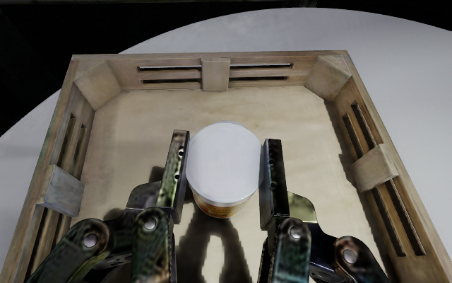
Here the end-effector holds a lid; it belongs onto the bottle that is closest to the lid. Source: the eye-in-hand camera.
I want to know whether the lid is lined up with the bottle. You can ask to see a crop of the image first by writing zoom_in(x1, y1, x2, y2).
zoom_in(90, 33, 340, 283)
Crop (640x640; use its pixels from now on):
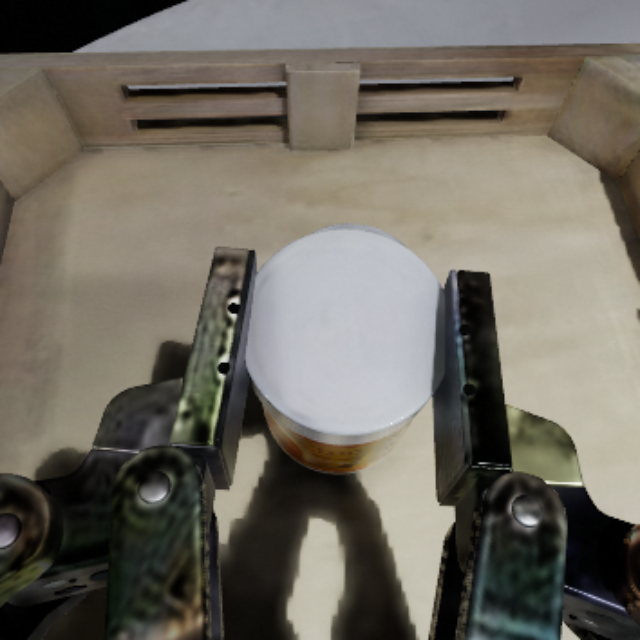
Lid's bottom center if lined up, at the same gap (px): (357, 245)
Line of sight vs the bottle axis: 29°
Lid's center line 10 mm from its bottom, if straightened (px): (346, 321)
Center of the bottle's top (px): (353, 281)

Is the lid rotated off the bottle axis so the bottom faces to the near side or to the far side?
Far side

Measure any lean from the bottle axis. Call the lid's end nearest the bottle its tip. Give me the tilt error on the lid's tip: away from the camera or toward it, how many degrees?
Away from the camera, 6°
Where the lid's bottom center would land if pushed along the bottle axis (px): (340, 370)

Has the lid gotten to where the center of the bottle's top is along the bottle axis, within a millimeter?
No
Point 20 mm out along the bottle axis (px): (358, 236)
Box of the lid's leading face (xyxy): [243, 252, 442, 444]
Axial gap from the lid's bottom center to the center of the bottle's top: 16.2 mm
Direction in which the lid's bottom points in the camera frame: [-0.07, 0.39, 0.92]

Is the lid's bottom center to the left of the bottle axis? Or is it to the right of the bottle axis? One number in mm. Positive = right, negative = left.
-0.3

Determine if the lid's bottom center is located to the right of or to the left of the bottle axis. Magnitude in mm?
0.3 mm left

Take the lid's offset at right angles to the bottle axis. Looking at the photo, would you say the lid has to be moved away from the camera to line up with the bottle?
Yes
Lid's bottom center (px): (344, 342)
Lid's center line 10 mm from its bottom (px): (347, 327)
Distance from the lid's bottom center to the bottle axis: 23.1 mm
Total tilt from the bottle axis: 6°
